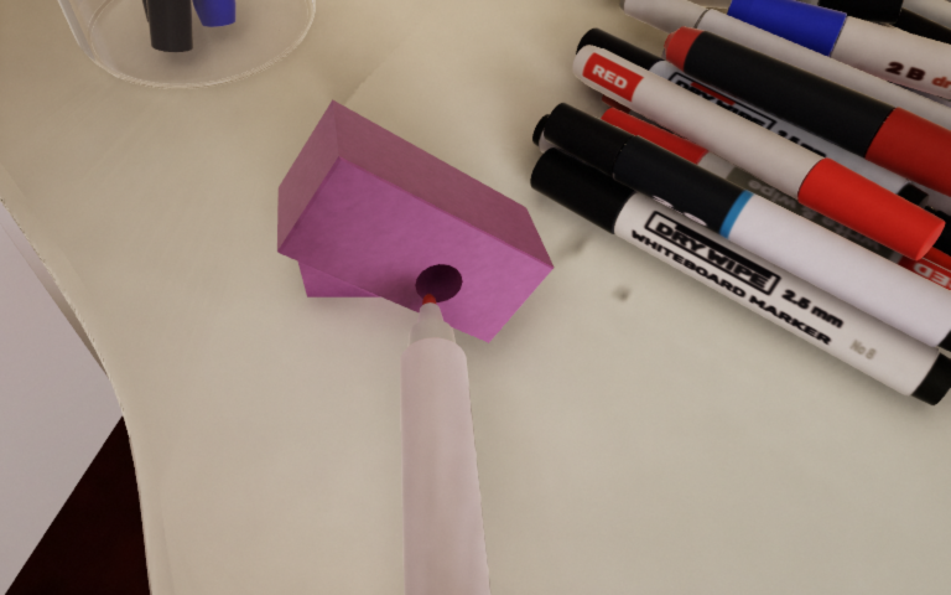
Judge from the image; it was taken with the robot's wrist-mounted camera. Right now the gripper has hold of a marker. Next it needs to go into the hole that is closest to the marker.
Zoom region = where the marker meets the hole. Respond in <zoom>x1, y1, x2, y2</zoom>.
<zoom>370, 210, 570, 410</zoom>
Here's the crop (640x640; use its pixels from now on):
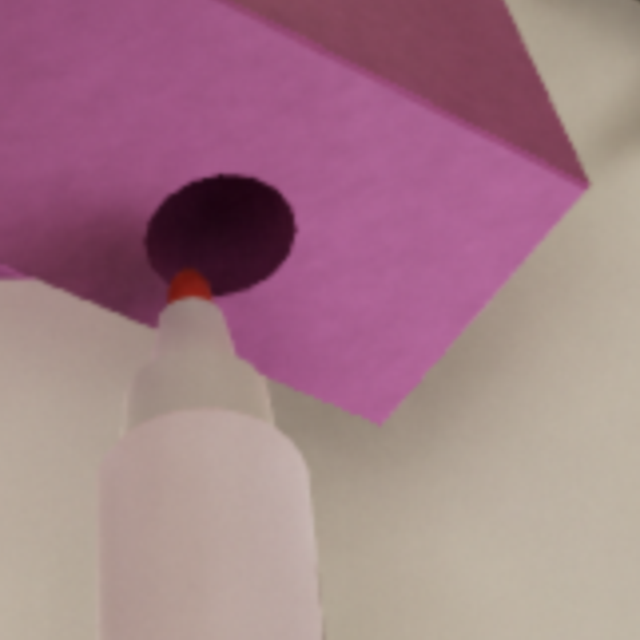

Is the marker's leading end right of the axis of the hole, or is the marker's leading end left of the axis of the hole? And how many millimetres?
3.1 mm left

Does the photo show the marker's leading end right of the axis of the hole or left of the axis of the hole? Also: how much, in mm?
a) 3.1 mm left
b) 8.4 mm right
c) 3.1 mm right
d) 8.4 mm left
a

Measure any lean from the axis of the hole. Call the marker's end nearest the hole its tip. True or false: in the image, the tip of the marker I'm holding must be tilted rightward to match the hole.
False

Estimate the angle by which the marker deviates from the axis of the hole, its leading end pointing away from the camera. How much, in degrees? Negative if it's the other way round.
-1

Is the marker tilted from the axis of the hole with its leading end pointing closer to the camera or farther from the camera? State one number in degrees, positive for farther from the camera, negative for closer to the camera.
-1
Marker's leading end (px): (188, 272)
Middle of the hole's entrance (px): (220, 236)
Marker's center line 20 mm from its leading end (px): (199, 450)
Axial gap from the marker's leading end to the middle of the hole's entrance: 3.6 mm
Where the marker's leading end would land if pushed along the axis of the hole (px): (181, 244)
